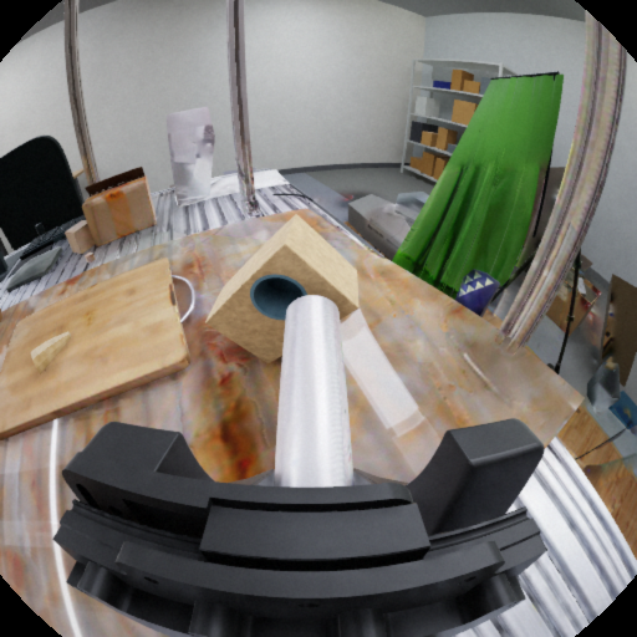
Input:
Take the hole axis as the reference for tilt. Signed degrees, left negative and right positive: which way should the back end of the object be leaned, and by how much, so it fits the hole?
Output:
-6°
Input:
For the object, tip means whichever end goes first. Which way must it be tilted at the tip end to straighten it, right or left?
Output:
right
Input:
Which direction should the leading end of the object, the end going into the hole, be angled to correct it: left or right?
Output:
right
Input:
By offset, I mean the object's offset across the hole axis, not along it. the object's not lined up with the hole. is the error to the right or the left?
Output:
to the right
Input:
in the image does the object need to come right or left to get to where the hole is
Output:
left
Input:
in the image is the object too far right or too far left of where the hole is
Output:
too far right
